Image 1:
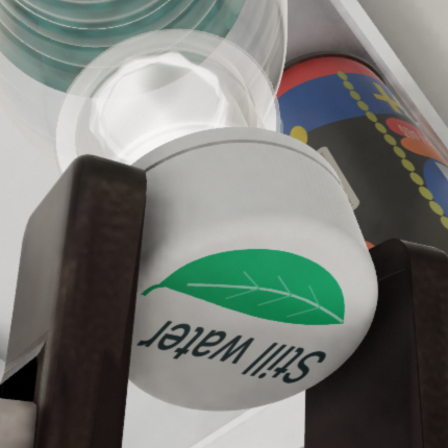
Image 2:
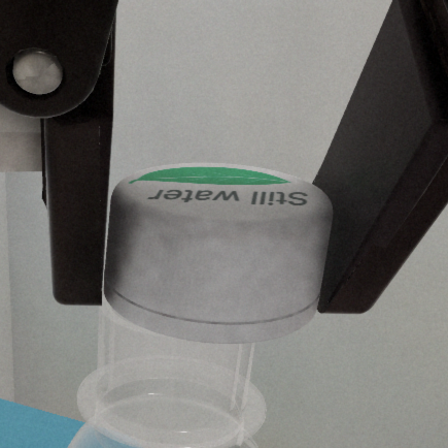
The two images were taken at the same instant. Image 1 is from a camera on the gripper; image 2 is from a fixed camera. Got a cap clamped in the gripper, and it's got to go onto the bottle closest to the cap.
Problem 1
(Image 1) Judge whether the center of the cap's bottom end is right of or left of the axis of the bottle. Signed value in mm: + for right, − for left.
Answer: 2.2
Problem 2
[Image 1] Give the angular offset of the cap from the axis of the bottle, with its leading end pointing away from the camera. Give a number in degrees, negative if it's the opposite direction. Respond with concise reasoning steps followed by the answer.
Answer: Leading end at (218, 236)
10 mm back along its center line: (233, 289)
If it were straight, that would be at (235, 285)
The difference has a component of 3.6 px farther from the camera
At about 6.44 px/mm, that's 3.6 / 6.44 = 0.6 mm
Its rear end leans asin(0.6 / 10) = 3° that way, so its leading end points closer to the camera
Final answer: -3
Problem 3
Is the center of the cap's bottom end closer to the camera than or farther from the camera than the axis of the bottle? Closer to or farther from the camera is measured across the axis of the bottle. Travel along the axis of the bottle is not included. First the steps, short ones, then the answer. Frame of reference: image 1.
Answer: Image 1: leading end at (218, 236), bottle at (189, 206)
Image 2: leading end at (208, 293), bottle at (178, 304)
Let g be the gap along the axis, d the offset away from image 1's camera, and s the offset to the right in image 1
s ≈ 2.2 mm
In image 1 it looks 4.7 mm out along the axis: 0.58 g + 0.82 d - 0.01 s = 4.7
In image 2 it looks 2.0 mm out along the axis: 0.93 g - 0.25 d + 0.26 s = 2.0
Solving: g = 2.6 mm, d = 3.9 mm
Final answer: farther
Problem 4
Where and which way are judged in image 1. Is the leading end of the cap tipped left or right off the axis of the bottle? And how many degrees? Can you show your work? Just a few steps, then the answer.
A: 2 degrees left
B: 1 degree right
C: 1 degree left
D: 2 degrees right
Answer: Leading end at (218, 236)
10 mm back along its center line: (233, 289)
If it were straight, that would be at (235, 285)
The difference has a component of 3.4 px left
At about 8.58 px/mm, that's 3.4 / 8.58 = 0.4 mm
Its rear end leans asin(0.4 / 10) = 2° that way, so its leading end points right
Final answer: D
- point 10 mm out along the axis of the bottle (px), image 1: (204, 253)
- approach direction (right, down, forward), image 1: [-0.12, -0.61, 0.78]
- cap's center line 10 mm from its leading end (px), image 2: (215, 231)
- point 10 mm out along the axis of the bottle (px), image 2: (183, 243)
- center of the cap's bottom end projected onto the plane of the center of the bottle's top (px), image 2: (206, 309)
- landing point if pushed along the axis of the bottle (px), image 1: (214, 224)
